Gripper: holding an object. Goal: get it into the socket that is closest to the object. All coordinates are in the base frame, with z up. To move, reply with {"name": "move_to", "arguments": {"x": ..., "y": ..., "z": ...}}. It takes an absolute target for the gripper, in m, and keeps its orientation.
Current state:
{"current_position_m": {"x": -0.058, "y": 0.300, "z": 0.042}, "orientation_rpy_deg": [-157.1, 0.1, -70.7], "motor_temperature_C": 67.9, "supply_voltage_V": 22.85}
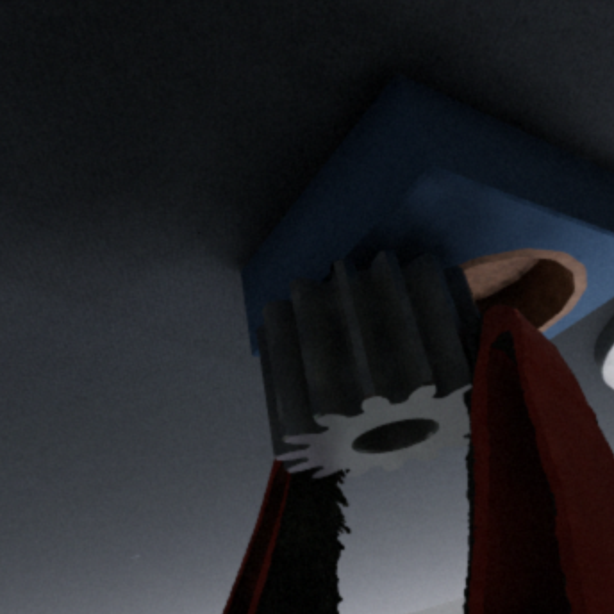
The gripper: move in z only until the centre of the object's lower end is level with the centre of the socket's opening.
{"name": "move_to", "arguments": {"x": -0.058, "y": 0.300, "z": 0.037}}
